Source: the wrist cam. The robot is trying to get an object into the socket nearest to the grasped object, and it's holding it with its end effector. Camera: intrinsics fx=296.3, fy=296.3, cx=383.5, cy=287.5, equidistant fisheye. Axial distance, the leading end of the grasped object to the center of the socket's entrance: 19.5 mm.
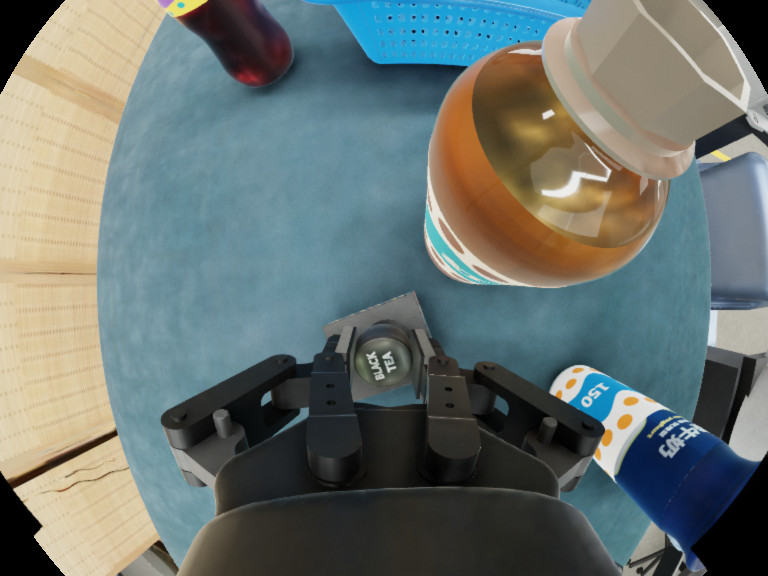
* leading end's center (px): (383, 349)
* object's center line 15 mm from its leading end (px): (383, 362)
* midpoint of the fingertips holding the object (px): (383, 349)
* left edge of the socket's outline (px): (362, 344)
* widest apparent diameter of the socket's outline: 52 px
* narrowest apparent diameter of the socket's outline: 50 px
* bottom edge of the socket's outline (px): (388, 370)
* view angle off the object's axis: 25°
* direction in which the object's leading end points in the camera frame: [-0.01, -0.23, 0.97]
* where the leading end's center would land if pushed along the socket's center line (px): (387, 342)
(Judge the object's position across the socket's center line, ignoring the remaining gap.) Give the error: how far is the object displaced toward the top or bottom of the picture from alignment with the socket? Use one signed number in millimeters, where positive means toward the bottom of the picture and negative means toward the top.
-1.7 mm
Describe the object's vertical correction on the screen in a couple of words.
Move it down
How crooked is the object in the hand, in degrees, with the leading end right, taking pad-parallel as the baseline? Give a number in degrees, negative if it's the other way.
1
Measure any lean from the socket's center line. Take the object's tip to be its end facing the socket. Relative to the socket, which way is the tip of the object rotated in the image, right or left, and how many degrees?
Left, 7 degrees
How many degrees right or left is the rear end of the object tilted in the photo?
7° right.
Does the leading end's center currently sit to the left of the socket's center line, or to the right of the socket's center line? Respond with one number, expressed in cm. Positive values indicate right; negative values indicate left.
-0.08
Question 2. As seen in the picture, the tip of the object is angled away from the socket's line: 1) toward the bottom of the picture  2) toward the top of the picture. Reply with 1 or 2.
2
